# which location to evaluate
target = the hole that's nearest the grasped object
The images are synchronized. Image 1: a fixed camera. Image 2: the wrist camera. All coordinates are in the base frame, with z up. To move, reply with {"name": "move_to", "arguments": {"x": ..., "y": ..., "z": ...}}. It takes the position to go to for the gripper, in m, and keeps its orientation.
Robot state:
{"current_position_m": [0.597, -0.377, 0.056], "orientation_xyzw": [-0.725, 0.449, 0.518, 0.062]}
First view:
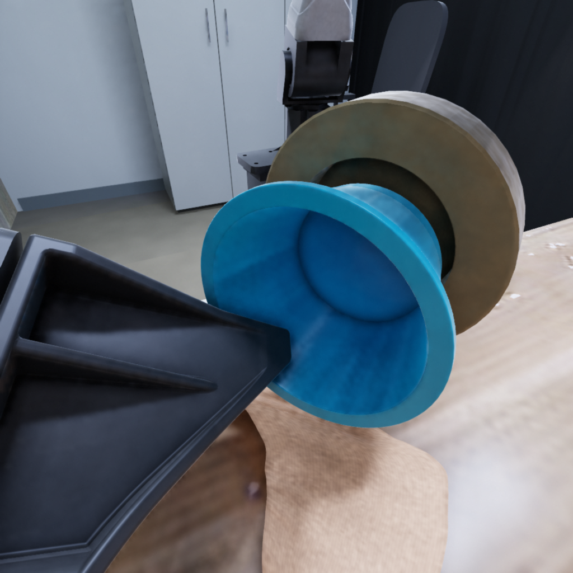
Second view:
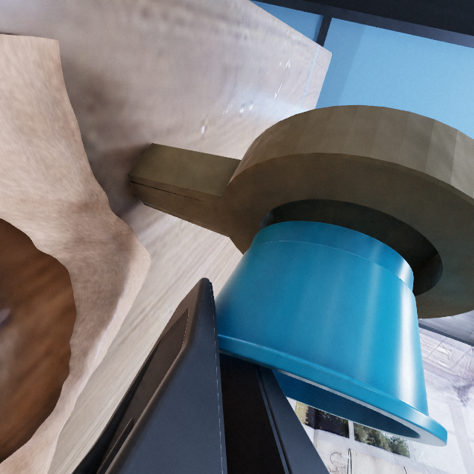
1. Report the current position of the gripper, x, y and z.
[0.597, -0.377, 0.056]
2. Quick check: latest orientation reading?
[-0.725, 0.449, 0.518, 0.062]
